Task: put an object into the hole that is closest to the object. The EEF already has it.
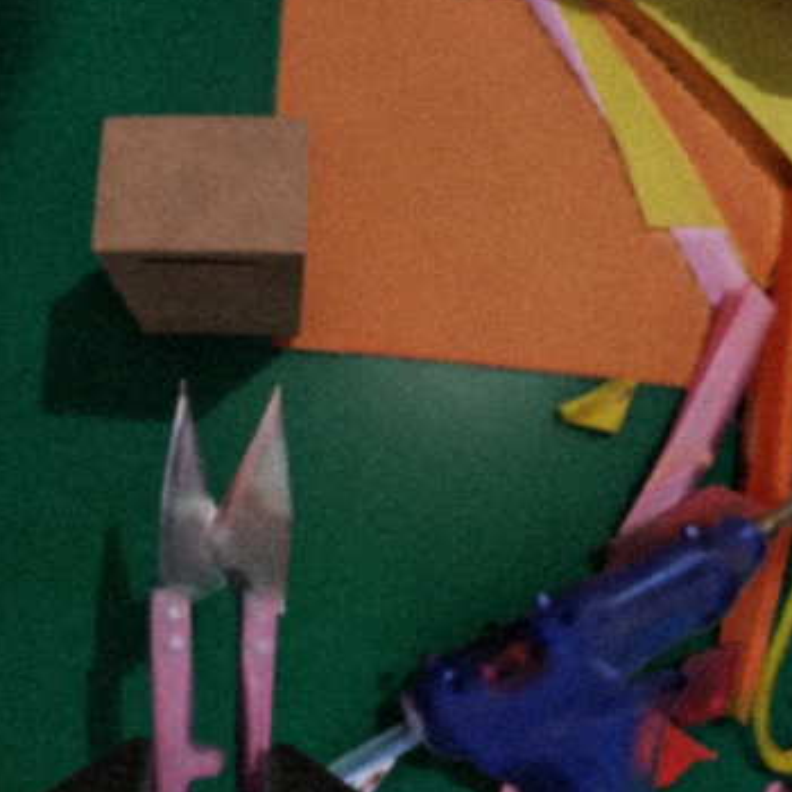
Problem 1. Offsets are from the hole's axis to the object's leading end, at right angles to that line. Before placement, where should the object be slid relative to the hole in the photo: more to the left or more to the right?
It should be slid more to the left.
